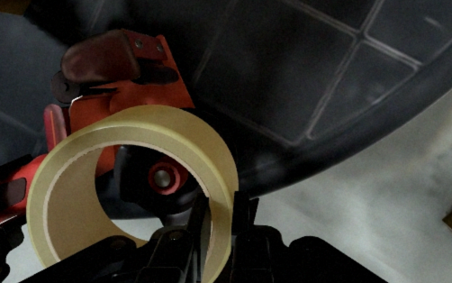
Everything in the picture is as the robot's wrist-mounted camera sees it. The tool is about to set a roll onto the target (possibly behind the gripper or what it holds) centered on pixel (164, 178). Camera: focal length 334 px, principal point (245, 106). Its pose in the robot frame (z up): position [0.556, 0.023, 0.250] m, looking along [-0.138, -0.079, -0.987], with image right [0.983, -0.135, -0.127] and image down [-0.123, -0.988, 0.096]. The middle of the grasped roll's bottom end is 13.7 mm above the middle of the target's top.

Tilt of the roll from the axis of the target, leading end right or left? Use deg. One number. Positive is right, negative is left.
-7.0
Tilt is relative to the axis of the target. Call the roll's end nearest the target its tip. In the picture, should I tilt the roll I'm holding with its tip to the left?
No
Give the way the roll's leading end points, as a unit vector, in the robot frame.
[-0.11, 0.08, -0.99]
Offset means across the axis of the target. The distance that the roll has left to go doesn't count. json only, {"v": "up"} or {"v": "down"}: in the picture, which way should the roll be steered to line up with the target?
{"v": "down"}
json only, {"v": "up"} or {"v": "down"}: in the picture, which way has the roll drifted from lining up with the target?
{"v": "up"}
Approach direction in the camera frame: [0.13, -0.10, 0.99]
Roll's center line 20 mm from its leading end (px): (147, 198)
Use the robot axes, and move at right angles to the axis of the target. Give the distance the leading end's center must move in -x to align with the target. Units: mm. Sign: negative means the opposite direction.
+1.4
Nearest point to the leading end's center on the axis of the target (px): (155, 185)
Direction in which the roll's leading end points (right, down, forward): [0.01, -0.16, 0.99]
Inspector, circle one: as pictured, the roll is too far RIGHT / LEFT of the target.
Right
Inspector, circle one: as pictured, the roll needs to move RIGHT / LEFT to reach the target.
Left
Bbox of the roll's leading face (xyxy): [77, 104, 238, 257]
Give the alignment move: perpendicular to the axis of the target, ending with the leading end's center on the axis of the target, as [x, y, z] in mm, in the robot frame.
[-1.4, -0.9, 0.0]
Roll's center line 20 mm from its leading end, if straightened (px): (143, 195)
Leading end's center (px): (157, 183)
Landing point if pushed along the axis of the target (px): (165, 177)
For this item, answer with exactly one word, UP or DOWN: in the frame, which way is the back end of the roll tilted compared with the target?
DOWN
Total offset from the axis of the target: 1.6 mm
